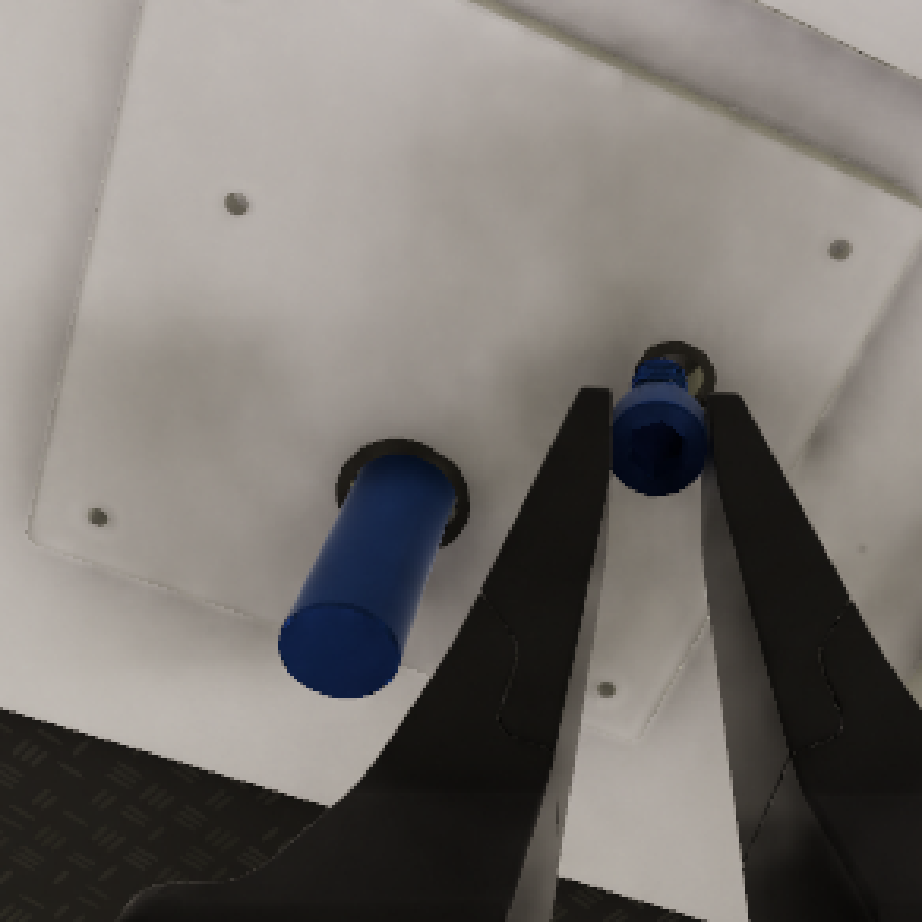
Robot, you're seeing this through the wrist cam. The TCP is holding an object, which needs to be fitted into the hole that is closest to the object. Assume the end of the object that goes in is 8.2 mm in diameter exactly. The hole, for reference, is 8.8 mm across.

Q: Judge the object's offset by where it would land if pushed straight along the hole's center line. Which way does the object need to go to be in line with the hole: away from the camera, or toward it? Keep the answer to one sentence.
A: It needs to go away from the camera.
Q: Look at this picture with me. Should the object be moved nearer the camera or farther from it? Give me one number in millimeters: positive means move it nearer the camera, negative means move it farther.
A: -3 mm
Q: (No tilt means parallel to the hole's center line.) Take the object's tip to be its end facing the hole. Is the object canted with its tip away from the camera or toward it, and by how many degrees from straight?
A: Tip away from the camera, 7.6°
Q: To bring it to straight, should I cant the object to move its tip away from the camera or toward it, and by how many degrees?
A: Tip toward the camera, 7.6°
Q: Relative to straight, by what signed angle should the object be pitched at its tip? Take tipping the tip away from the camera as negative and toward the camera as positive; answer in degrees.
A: +7.6°
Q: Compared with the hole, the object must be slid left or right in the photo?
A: Right
